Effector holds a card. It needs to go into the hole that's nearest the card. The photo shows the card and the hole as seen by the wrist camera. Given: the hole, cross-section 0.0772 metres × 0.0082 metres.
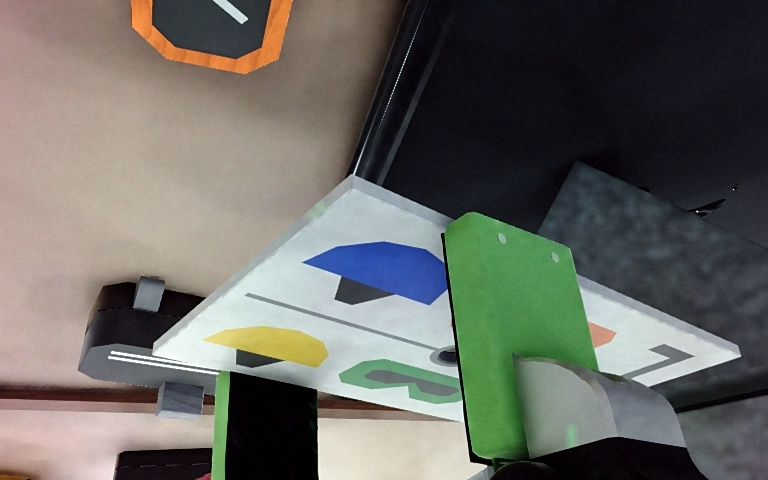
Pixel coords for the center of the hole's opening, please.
(641,407)
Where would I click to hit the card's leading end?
(607,394)
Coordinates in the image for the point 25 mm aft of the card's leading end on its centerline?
(546,376)
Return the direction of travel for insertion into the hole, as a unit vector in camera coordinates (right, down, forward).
[0.56, 0.41, 0.72]
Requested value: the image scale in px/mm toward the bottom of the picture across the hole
3.3
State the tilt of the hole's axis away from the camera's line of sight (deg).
19
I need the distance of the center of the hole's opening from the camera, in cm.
22.2 cm
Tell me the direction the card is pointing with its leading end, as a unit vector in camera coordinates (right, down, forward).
[0.79, 0.31, 0.54]
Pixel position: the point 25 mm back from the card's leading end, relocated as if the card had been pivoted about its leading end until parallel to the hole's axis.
(574,368)
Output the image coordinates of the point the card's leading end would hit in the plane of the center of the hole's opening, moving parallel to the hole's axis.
(644,422)
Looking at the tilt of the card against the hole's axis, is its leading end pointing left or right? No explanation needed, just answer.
right
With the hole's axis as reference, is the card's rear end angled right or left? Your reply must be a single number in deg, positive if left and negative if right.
18
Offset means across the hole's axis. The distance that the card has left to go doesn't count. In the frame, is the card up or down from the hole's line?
It's down from the line in the frame.
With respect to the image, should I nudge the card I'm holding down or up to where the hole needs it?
up
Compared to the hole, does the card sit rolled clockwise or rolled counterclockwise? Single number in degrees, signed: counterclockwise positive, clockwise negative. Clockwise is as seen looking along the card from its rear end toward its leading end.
-1
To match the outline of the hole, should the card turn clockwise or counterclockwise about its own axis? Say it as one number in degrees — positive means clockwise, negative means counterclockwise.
-1
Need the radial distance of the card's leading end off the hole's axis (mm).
5
